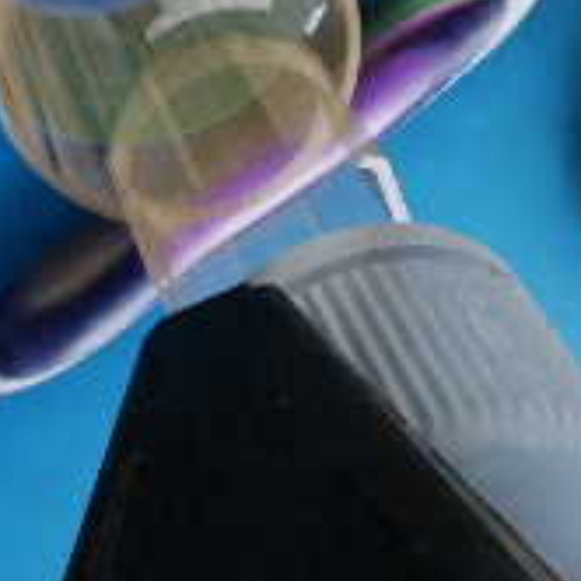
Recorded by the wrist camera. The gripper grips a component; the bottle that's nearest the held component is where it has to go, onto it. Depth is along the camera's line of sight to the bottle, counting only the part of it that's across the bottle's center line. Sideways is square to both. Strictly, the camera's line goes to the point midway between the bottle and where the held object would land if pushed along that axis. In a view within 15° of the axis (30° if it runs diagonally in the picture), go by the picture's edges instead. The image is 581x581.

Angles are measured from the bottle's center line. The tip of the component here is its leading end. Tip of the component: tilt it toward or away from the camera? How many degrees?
Toward, 2.7°

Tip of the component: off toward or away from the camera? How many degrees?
Away, 2.7°

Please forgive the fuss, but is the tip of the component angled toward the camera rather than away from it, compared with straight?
No

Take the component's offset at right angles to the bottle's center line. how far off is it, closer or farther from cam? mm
closer, 4.5 mm
